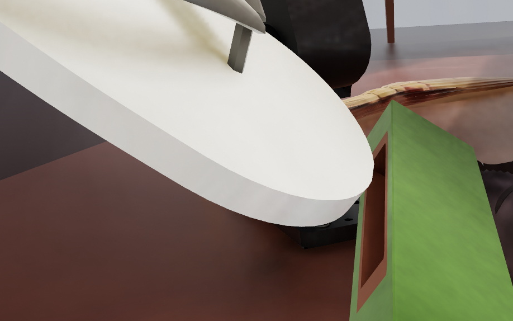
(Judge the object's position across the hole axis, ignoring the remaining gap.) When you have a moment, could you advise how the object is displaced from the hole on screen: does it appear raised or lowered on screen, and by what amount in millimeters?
Raised, 4.8 mm
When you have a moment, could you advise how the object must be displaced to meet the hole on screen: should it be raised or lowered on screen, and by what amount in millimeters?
Lowered, 4.8 mm
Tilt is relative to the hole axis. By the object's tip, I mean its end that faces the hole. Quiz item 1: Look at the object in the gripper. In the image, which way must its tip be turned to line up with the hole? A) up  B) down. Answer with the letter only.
A
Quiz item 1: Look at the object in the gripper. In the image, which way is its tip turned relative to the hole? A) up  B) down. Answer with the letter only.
B
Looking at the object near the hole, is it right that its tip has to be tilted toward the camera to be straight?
Yes
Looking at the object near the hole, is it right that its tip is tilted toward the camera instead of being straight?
No
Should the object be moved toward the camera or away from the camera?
toward the camera
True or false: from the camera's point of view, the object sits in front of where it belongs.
False
